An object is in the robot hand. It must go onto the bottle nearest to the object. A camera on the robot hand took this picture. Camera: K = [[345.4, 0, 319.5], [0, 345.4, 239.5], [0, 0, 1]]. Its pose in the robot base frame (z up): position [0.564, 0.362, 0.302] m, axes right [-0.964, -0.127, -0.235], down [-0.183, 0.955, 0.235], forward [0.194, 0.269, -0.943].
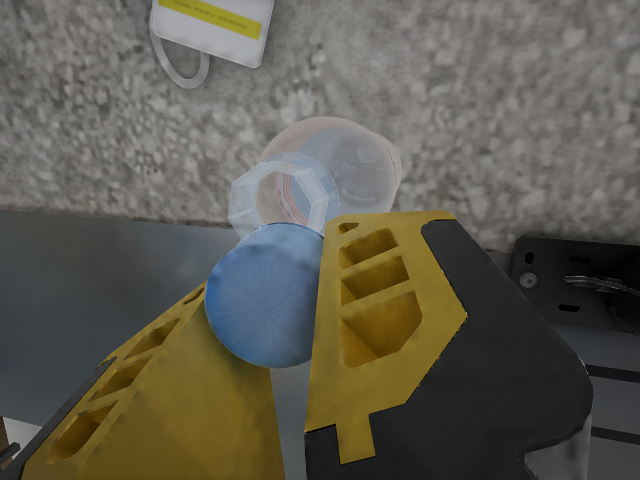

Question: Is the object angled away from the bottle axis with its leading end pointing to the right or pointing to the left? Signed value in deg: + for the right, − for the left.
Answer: -4
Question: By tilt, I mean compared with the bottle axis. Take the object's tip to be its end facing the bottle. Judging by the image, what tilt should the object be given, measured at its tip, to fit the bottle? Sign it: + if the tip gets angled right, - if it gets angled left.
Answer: 4°
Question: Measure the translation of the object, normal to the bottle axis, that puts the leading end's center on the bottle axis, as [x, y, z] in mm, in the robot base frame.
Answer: [8.3, -16.7, 0.0]
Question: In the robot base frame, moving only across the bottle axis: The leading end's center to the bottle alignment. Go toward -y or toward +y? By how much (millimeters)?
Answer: 16.7 mm -y
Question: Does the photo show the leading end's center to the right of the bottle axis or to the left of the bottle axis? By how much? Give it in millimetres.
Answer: 6.1 mm right
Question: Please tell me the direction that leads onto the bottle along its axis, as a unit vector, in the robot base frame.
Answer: [0.00, 0.00, -1.00]
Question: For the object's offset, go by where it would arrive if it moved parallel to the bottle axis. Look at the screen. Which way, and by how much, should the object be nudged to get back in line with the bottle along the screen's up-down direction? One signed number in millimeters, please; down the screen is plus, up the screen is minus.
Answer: -17.6 mm
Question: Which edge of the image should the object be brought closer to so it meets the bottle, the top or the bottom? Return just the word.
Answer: top
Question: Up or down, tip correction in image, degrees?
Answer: Down 3°
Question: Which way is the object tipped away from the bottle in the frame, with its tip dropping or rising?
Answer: rising
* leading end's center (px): [288, 278]
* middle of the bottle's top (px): [270, 211]
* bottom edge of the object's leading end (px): [290, 330]
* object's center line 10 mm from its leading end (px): [278, 294]
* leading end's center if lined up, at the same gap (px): [264, 213]
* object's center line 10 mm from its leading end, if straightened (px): [275, 292]
